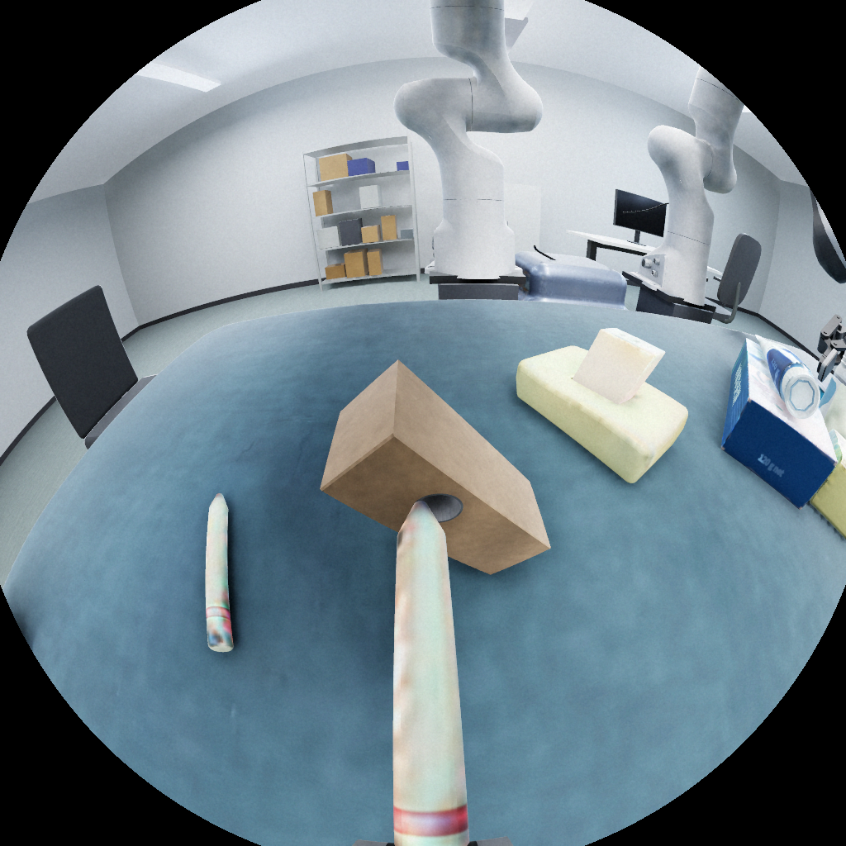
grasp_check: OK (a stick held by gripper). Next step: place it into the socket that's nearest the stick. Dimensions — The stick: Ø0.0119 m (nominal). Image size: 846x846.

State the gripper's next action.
Swing the stick's tail end 6° to the far side, pivoting on its leading end. Move the stick 4.7 mm right and 5.8 mm to the far side. Then push it straight in.
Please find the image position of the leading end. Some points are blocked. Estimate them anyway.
(420, 504)
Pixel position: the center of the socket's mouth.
(437, 509)
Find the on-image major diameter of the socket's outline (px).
47
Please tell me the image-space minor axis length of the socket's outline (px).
26
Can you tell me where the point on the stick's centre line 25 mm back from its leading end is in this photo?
(422, 586)
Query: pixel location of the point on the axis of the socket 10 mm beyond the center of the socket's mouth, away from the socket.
(439, 538)
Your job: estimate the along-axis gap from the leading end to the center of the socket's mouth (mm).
2.2
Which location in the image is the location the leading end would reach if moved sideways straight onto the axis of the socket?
(438, 515)
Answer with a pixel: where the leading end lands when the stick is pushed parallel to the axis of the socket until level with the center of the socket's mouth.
(420, 498)
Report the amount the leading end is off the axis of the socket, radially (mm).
7.5
